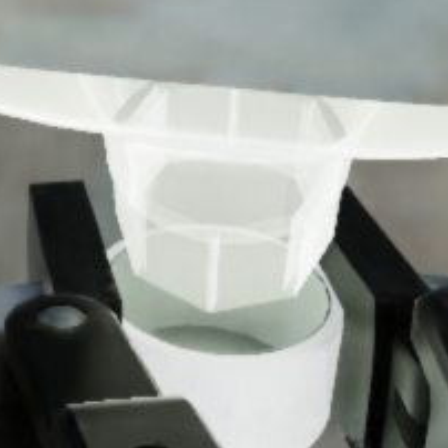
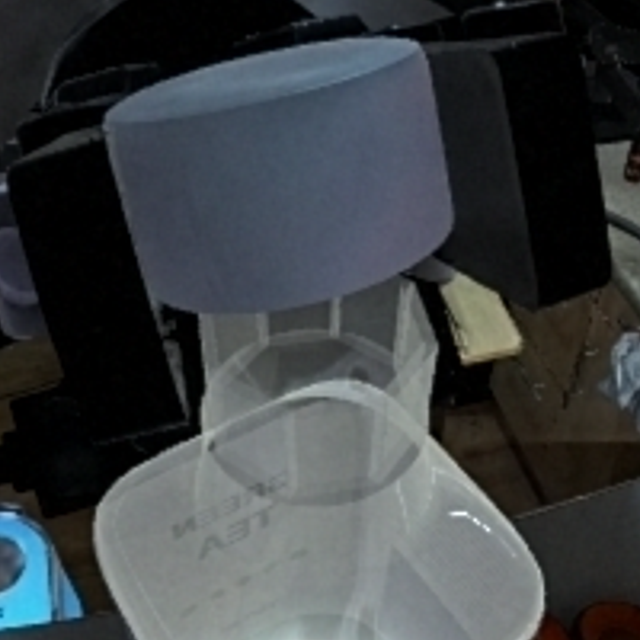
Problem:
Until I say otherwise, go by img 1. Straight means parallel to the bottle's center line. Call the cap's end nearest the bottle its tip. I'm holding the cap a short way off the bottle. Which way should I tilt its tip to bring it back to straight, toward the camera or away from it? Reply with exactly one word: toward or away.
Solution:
toward

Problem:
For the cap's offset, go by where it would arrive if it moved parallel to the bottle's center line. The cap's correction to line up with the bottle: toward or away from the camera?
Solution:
Away

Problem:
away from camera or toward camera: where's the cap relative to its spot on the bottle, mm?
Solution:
toward camera, 3 mm

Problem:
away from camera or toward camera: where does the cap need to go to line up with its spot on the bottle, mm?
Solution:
away from camera, 3 mm

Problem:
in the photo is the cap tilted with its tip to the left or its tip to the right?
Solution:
right

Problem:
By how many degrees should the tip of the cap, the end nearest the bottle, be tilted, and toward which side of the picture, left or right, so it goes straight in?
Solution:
2° to the left

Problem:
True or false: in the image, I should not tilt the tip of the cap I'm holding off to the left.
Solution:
False
